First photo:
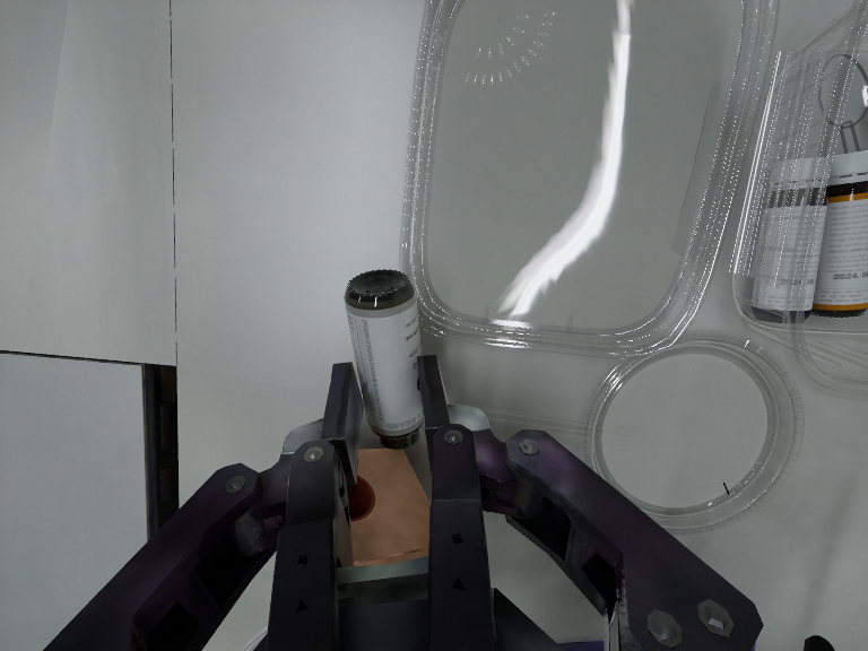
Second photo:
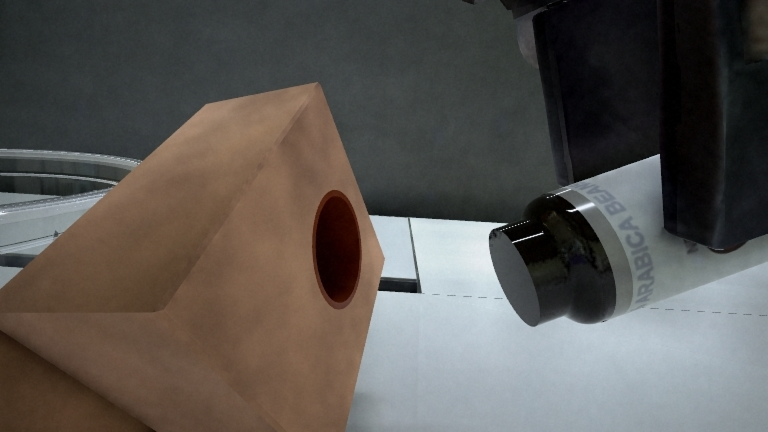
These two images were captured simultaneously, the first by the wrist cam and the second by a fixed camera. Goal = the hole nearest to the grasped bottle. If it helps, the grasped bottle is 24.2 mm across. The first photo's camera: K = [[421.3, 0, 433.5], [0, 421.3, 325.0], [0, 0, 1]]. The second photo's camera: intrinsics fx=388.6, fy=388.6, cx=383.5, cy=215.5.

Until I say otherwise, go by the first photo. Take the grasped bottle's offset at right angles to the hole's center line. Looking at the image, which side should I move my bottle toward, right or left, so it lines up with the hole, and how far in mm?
Left, 12.4 mm
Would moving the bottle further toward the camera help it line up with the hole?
Yes
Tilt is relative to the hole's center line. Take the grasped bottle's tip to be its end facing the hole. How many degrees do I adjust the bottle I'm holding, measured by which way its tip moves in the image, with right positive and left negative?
-22°
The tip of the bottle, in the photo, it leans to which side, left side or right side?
right
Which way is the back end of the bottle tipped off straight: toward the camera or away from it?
The back end is tipped toward the camera.
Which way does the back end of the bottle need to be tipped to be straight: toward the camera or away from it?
The back end needs to be tipped away from the camera.
